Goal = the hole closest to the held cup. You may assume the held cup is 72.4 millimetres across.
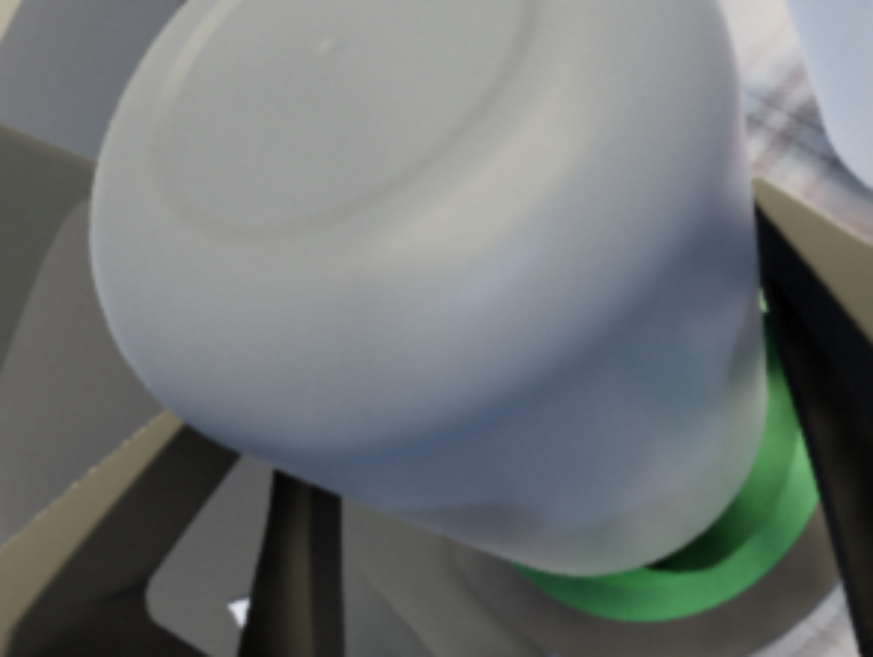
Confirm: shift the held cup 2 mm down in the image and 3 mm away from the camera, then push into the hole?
Not yet. That move goes the wrong way. Swing the held cup's rear end 13° down in the image and 9° away from the camera, pivoting on its leading end. Move the held cup 2 mm down in the image and 3 mm toward the camera. Then guide it straight in.
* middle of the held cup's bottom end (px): (587, 396)
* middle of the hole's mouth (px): (630, 417)
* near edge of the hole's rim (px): (794, 457)
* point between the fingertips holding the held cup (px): (517, 272)
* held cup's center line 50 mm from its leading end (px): (511, 294)
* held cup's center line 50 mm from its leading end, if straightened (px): (443, 357)
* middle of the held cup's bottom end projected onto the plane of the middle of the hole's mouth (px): (619, 405)
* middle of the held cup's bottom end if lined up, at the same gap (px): (599, 410)
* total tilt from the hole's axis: 16°
